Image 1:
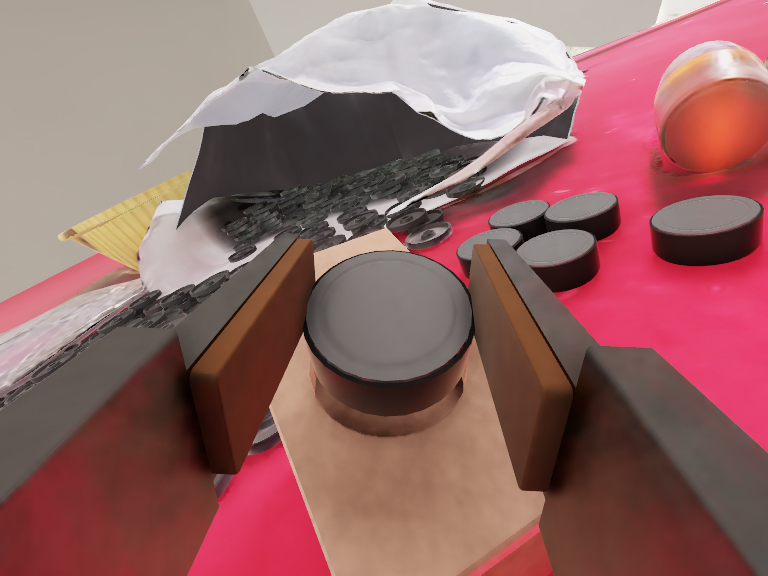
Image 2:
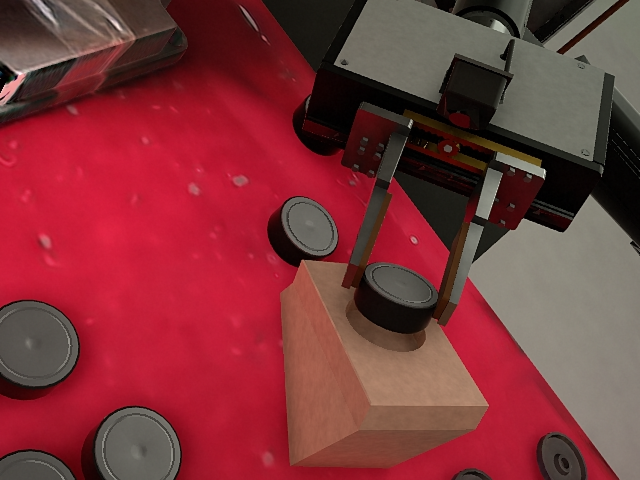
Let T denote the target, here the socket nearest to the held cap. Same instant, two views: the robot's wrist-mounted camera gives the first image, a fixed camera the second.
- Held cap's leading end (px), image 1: (389, 346)
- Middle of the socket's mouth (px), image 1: (387, 361)
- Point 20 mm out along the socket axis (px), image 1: (385, 303)
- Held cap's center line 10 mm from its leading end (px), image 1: (388, 319)
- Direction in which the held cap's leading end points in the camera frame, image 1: [0.01, 0.67, 0.74]
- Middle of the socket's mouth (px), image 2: (385, 322)
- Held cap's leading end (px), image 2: (390, 310)
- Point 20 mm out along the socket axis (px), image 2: (402, 286)
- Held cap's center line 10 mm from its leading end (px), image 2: (398, 291)
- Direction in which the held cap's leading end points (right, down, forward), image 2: [-0.31, 0.85, 0.43]
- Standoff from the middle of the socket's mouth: 6.4 mm
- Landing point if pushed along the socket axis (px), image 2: (384, 321)
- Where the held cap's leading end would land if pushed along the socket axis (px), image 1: (389, 362)

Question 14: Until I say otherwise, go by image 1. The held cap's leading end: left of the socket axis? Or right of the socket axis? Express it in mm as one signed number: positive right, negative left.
0.4

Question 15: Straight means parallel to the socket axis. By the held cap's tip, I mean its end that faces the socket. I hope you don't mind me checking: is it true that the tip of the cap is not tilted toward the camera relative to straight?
Yes

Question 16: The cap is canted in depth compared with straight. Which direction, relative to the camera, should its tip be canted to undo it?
Toward the camera
